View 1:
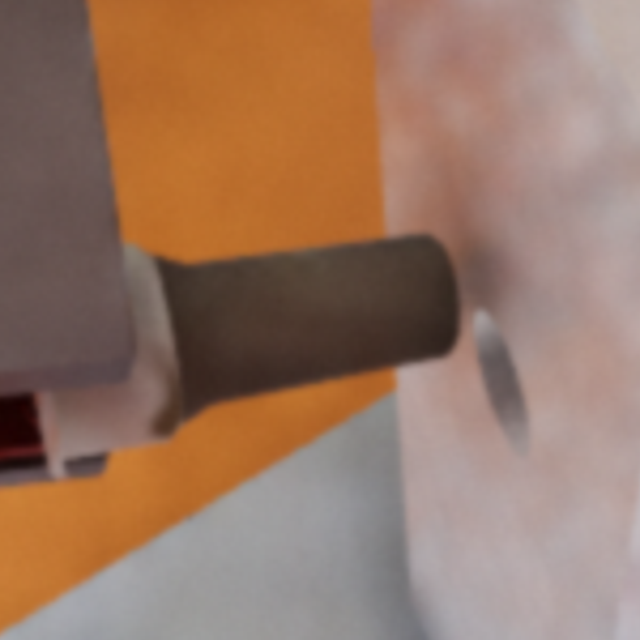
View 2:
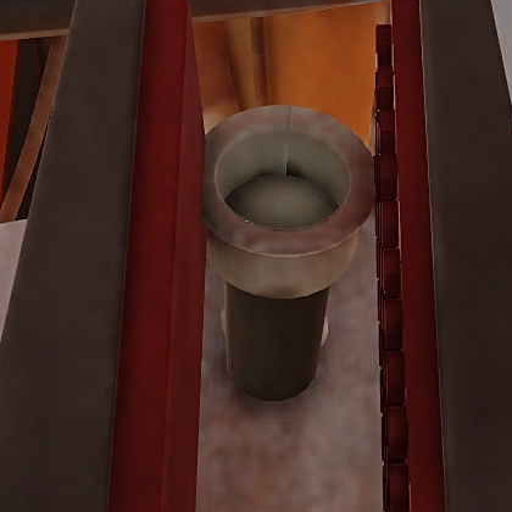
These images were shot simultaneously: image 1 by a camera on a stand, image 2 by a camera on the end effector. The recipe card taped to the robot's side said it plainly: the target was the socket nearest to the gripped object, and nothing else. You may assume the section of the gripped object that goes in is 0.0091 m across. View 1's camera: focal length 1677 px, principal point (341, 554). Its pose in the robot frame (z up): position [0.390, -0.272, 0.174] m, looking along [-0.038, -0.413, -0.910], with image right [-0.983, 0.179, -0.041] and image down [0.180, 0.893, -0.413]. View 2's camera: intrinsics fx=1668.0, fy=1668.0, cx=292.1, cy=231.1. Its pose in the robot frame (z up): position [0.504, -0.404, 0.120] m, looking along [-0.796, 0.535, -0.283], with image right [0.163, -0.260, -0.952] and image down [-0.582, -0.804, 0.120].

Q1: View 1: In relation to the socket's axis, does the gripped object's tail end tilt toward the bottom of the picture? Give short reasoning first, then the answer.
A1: Leading end at (444, 294)
10 mm back along its center line: (297, 318)
If it were straight, that would be at (301, 339)
The difference has a component of 20.5 px toward the top of the picture
At about 15.45 px/mm, that's 20.5 / 15.45 = 1.3 mm
Its tail end leans asin(1.3 / 10) = 7° that way, so its leading end points toward the bottom of the picture
Final answer: no
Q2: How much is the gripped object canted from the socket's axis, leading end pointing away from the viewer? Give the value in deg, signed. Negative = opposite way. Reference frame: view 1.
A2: 3
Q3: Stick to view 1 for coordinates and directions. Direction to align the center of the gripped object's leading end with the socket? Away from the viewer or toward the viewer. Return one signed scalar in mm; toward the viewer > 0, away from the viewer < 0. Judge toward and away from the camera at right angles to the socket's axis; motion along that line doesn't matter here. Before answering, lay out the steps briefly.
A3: View 1: leading end at (444, 294), socket at (501, 384)
View 2: leading end at (271, 366), socket at (274, 322)
Let g be the gap along the axis, d the offset away from view 1's camera, and s the offset downward in view 1
s ≈ -6.8 mm
In view 1 it looks 1.8 mm out along the axis: 0.98 g + 0.22 d + 0.01 s = 1.8
In view 2 it looks 0.4 mm across the axis (right is positive): 0.99 d + 0.11 s = 0.4
Solving: g = 1.6 mm, d = 1.2 mm
Final answer: 1.2
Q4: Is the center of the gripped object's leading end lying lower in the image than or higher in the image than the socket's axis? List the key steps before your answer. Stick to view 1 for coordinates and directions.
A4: Leading end at (444, 294), socket at (501, 384)
Gap along the axis ≈ 1.6 mm
Pushed straight in, it lands at (467, 286)
Its miss has a component of 102.9 px toward the top of the picture
Scale that way ≈ 15.22 px/mm
Offset = 102.9 / 15.22 = 6.8 mm
Final answer: higher
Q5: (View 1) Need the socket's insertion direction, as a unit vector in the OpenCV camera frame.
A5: [0.95, -0.31, 0.10]
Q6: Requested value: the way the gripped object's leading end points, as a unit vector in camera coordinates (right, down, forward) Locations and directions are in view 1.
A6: [0.97, -0.19, 0.16]
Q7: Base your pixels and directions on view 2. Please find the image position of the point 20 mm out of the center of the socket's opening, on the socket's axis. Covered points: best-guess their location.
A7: (301, 169)
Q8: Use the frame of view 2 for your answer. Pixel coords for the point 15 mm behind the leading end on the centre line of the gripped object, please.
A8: (277, 268)
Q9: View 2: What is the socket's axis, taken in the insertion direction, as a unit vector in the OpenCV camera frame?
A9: [-0.12, 0.70, 0.71]
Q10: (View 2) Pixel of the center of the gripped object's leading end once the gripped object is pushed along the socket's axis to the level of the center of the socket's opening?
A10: (269, 377)
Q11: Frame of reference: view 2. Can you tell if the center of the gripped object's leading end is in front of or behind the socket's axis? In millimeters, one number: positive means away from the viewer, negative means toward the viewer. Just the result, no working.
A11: -6.8
